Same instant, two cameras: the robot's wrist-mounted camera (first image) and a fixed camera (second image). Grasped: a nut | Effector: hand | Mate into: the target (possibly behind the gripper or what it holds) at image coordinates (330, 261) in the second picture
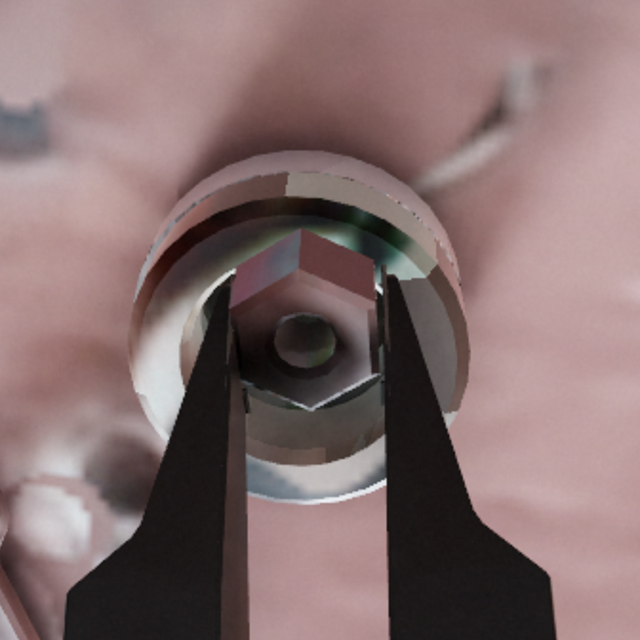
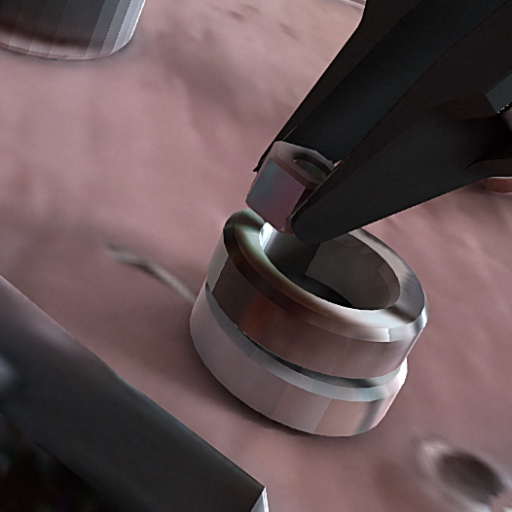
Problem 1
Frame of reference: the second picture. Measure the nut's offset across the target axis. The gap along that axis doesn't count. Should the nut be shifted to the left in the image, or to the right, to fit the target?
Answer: It should be shifted to the right.
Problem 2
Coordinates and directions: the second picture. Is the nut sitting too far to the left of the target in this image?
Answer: Yes
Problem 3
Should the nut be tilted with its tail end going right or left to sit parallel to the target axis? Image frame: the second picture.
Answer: left
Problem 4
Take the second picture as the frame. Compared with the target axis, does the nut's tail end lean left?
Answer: no
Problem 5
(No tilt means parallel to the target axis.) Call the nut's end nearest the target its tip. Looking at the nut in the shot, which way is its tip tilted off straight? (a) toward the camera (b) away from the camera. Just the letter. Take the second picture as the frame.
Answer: a
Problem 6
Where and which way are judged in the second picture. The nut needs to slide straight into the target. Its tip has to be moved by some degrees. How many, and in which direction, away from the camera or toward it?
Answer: 4 degrees, away from the camera.
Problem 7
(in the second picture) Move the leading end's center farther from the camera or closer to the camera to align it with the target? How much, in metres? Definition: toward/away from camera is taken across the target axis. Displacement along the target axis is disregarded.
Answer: 0.005 m farther
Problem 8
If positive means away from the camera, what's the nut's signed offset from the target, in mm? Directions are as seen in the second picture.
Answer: -5 mm
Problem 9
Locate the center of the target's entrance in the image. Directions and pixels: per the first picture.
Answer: (296, 363)
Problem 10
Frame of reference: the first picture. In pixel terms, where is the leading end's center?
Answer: (307, 293)
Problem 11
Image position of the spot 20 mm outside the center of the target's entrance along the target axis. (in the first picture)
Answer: (283, 460)
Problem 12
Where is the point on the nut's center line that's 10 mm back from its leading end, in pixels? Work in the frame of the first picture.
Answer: (304, 346)
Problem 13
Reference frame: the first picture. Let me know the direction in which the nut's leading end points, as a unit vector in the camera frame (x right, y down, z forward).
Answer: [0.06, -0.44, 0.90]
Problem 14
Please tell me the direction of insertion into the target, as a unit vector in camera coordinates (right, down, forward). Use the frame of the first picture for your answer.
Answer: [0.09, -0.35, 0.93]
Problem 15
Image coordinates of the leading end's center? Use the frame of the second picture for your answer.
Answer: (283, 215)
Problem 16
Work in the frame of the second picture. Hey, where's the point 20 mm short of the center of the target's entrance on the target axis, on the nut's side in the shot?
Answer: (380, 164)
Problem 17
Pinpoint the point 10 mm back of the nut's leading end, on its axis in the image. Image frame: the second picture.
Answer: (312, 165)
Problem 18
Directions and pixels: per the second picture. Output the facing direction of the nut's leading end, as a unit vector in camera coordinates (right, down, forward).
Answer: [-0.42, 0.79, 0.46]
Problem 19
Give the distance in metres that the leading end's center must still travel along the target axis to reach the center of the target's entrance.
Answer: 0.006 m
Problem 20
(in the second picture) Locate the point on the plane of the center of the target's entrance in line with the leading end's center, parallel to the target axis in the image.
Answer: (268, 245)
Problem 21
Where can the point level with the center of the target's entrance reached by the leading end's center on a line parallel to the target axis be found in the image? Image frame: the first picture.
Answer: (310, 269)
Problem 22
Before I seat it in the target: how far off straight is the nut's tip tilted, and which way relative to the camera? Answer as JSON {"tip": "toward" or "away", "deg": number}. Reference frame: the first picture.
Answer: {"tip": "toward", "deg": 5}
